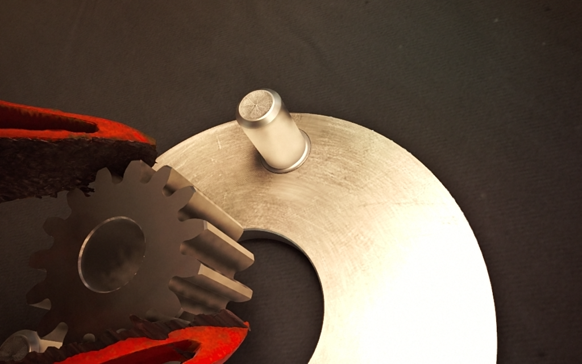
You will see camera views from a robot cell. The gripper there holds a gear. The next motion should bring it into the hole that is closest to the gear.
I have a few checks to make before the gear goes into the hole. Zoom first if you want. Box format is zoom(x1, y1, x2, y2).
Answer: zoom(0, 14, 350, 364)
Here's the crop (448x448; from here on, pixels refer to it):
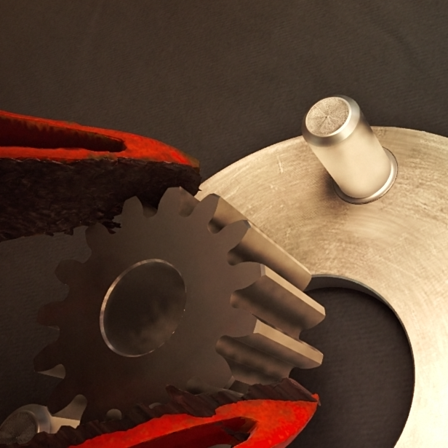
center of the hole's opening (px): (304, 380)
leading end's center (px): (224, 341)
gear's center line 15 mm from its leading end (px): (180, 322)
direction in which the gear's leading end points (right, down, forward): [0.31, 0.39, 0.87]
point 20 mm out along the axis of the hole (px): (263, 357)
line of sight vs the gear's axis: 33.5 degrees
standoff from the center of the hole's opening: 26 mm
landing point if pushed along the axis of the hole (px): (283, 374)
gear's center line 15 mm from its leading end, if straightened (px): (179, 316)

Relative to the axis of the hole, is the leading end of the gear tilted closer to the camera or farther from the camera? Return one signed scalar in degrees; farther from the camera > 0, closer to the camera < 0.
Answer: 2.6

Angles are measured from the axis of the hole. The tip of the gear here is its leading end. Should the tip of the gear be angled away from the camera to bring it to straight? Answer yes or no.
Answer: no

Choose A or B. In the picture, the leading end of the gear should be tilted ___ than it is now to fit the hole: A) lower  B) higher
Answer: A

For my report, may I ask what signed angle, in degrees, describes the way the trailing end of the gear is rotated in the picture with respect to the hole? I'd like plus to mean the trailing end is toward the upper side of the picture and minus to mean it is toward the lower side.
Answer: -3.0°

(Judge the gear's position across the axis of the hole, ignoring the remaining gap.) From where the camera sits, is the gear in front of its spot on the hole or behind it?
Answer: behind

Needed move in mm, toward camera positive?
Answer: 5 mm
